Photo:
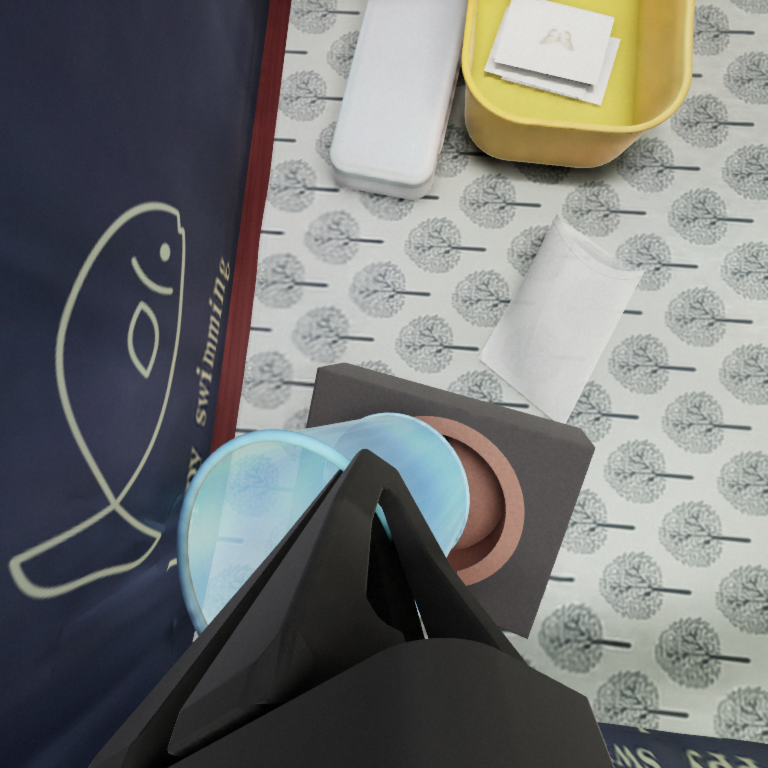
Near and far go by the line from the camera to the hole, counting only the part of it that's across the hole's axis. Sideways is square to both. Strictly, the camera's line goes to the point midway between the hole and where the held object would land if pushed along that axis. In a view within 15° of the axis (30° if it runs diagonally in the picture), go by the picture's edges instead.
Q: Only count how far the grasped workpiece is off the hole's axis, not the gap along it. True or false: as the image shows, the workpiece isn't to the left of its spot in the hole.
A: False

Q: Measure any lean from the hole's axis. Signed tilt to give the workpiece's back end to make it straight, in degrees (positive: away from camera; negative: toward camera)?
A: +3°

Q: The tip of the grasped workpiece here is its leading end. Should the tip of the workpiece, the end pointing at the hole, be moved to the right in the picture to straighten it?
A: No

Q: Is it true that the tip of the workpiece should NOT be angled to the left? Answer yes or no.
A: no

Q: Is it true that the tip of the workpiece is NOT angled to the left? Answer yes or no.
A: yes

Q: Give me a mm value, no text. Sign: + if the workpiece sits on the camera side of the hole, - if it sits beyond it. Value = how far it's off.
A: 7

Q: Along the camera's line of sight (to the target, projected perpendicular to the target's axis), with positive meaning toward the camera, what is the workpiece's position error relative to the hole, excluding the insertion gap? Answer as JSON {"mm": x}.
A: {"mm": 7}
